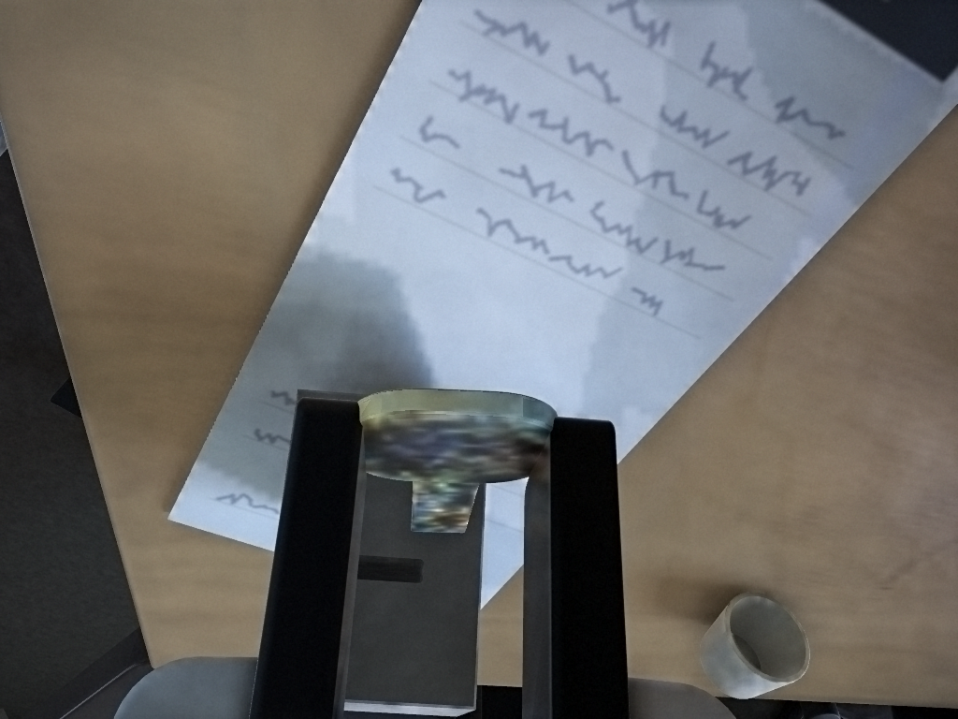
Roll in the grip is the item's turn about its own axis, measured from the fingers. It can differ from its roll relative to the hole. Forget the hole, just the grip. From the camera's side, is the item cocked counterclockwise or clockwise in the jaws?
counterclockwise
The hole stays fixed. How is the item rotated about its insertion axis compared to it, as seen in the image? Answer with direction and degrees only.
counterclockwise 2 degrees
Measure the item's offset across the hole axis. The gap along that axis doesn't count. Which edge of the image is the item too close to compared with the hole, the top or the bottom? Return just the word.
top
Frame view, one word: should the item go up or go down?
down
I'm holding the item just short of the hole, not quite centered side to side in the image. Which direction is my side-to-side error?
Rightward.
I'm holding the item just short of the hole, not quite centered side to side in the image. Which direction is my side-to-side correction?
Leftward.
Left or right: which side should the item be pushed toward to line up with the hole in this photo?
left
